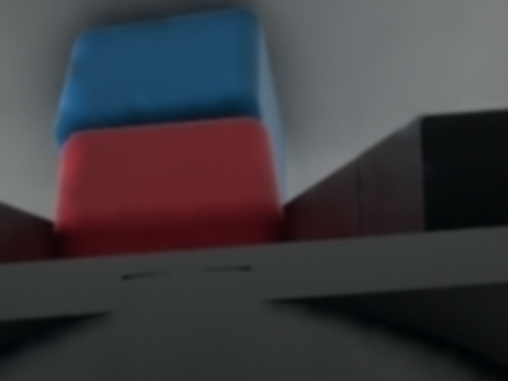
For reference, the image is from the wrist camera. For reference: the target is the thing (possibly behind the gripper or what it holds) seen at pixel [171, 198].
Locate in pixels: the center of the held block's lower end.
[173, 213]
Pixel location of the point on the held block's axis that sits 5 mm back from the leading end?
[174, 232]
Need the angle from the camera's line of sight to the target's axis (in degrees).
36
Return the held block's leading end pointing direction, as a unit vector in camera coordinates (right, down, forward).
[-0.06, -0.40, 0.92]
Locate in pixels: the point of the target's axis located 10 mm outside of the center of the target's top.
[166, 246]
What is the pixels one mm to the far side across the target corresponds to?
6.3
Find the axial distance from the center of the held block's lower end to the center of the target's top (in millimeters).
5.5
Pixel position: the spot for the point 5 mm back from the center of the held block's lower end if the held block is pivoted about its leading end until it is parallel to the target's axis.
[170, 237]
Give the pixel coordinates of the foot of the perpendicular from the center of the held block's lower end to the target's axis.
[168, 224]
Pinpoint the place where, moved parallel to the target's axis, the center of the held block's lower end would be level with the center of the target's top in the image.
[176, 187]
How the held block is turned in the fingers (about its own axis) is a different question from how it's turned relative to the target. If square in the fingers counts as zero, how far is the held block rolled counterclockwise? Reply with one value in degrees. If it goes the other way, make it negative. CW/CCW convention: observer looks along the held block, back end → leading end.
1
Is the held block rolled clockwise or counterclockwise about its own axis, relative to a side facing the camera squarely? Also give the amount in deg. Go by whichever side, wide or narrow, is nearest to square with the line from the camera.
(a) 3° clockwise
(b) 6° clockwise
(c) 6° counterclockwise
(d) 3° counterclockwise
d
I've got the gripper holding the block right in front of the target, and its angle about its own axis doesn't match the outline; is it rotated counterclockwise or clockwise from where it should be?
It's rotated 7° clockwise from where it should be.
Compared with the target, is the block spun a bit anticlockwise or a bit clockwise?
clockwise
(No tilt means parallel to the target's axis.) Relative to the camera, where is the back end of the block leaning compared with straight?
Toward the camera
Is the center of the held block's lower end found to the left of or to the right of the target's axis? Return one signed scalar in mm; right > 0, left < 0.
0.4
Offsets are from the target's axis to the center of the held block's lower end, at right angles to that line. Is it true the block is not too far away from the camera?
Yes
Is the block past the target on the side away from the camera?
No
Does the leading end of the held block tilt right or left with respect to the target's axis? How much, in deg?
4° left
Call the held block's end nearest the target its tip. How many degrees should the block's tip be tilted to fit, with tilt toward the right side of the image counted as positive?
4°
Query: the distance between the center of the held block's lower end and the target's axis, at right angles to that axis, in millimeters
1.8
